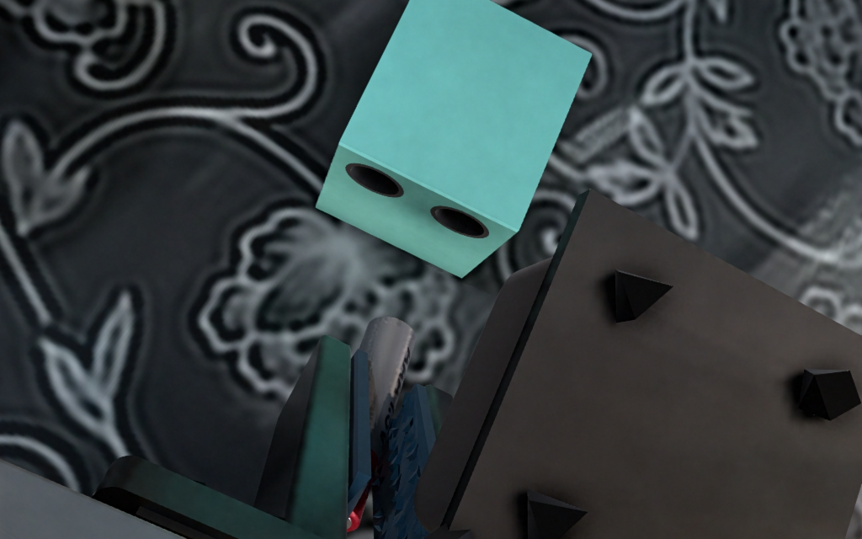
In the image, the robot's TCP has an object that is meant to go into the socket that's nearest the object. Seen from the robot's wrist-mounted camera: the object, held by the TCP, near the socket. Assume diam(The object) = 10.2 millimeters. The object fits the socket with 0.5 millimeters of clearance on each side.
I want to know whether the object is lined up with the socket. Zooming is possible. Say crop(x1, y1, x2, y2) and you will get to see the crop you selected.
crop(240, 120, 570, 450)
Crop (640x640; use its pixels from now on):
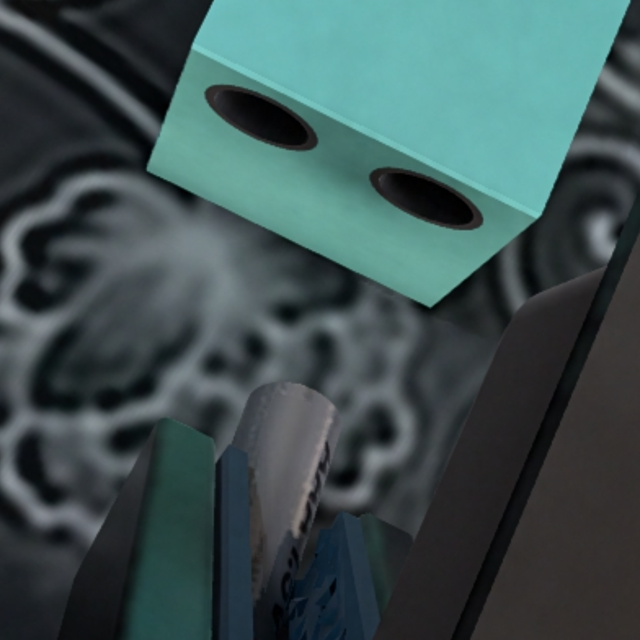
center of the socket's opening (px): (426, 199)
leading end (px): (295, 410)
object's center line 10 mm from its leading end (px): (271, 484)
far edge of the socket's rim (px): (418, 215)
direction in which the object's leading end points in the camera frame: [0.22, -0.69, 0.69]
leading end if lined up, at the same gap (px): (325, 429)
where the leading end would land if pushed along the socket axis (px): (398, 178)
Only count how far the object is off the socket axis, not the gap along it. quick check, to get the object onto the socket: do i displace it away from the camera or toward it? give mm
away from the camera, 2.5 mm
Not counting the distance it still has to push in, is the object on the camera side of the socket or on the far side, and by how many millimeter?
On the camera side, 2.5 mm.
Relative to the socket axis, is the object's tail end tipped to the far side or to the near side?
near side
